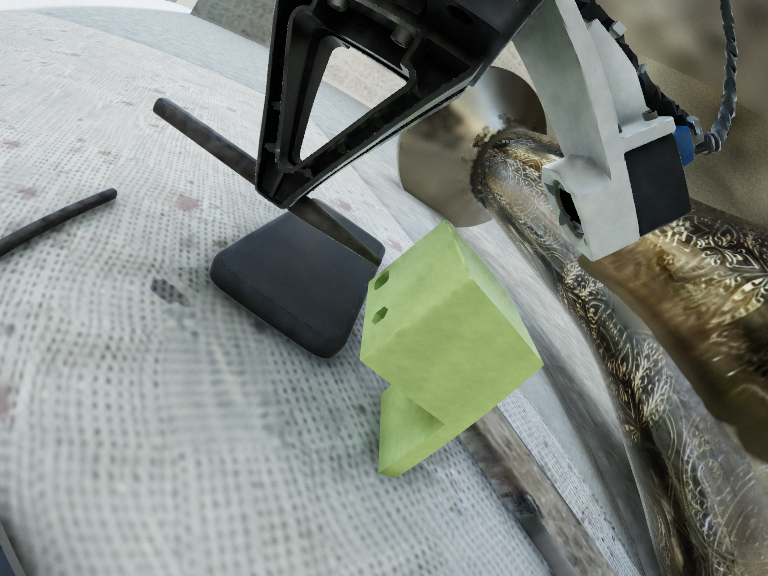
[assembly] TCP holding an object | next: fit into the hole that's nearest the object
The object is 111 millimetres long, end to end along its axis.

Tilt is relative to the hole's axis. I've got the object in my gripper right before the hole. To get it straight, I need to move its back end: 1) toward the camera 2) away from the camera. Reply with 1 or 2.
1
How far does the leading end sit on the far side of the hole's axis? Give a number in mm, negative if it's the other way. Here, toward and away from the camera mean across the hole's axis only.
3.9
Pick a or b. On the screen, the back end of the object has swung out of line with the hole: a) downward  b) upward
a
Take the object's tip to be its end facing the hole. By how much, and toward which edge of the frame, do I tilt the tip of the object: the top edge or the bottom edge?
7° toward the bottom edge
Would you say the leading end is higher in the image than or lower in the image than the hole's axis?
higher
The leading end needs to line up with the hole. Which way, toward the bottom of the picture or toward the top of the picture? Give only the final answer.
down
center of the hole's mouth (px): (381, 280)
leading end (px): (380, 263)
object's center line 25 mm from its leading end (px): (322, 221)
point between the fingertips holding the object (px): (275, 196)
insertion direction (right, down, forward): [0.68, 0.64, 0.35]
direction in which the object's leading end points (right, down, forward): [0.80, 0.58, 0.14]
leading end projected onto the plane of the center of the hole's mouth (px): (386, 270)
